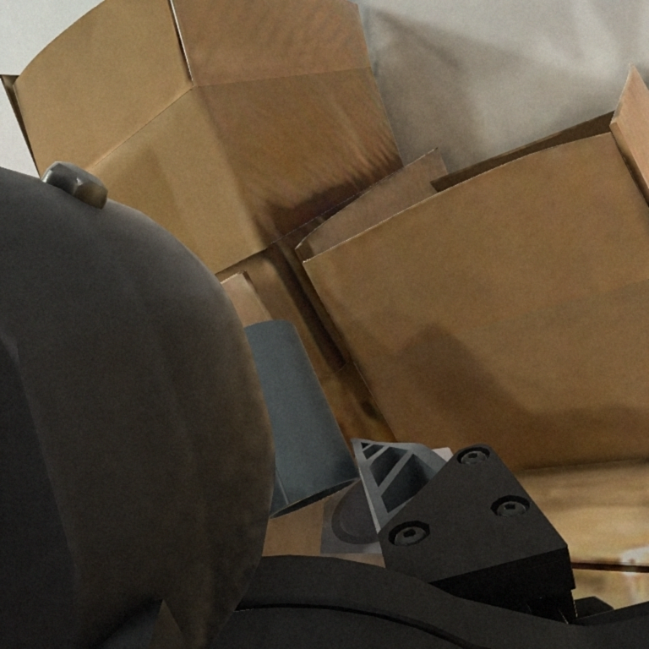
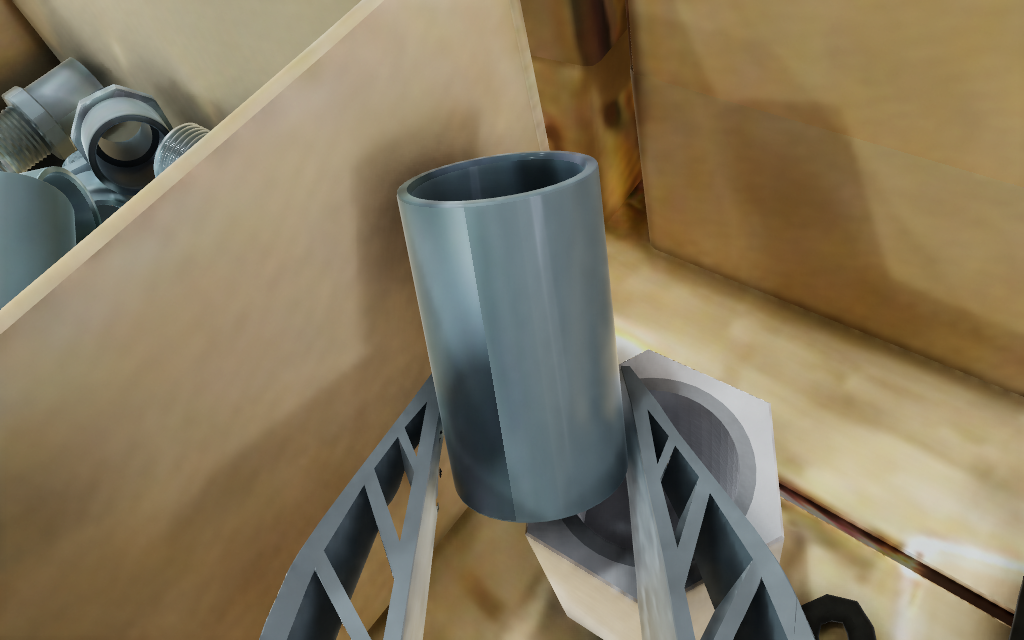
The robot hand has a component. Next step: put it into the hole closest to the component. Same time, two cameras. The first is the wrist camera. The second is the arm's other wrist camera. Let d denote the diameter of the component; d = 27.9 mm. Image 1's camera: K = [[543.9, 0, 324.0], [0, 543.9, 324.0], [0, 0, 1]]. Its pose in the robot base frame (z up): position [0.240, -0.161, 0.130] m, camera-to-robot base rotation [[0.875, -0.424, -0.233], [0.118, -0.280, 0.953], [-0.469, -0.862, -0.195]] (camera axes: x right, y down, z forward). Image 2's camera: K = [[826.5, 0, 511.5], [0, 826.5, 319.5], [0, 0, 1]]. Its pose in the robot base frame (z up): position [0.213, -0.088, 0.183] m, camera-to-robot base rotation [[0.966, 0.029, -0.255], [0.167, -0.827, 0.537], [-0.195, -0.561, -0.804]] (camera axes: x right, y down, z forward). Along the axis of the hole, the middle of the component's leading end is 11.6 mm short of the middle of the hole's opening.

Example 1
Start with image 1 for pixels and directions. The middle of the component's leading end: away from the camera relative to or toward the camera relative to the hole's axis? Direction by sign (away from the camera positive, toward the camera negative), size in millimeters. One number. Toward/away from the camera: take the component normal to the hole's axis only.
-1
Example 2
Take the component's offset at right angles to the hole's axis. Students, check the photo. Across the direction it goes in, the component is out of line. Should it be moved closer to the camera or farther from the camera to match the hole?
Farther
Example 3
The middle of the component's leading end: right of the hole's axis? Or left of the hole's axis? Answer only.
Left
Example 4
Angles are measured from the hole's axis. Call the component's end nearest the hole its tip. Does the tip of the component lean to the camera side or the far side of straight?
It leans to the camera side, by 31°.
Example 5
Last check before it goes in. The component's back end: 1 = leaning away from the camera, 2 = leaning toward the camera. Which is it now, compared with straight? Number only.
1
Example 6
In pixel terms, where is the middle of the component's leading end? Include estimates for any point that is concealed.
(313, 499)
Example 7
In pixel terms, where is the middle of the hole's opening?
(387, 497)
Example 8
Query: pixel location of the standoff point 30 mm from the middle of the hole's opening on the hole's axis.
(337, 407)
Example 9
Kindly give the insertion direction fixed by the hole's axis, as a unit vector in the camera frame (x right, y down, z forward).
[0.47, 0.86, 0.19]
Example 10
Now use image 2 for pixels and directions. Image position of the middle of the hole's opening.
(649, 466)
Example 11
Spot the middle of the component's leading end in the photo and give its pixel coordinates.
(540, 469)
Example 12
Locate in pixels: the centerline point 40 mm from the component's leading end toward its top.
(505, 231)
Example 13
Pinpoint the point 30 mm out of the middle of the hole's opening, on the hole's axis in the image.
(636, 378)
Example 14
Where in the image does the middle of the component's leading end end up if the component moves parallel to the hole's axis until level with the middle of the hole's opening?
(552, 497)
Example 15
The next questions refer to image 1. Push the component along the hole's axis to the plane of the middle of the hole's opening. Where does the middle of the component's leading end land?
(333, 533)
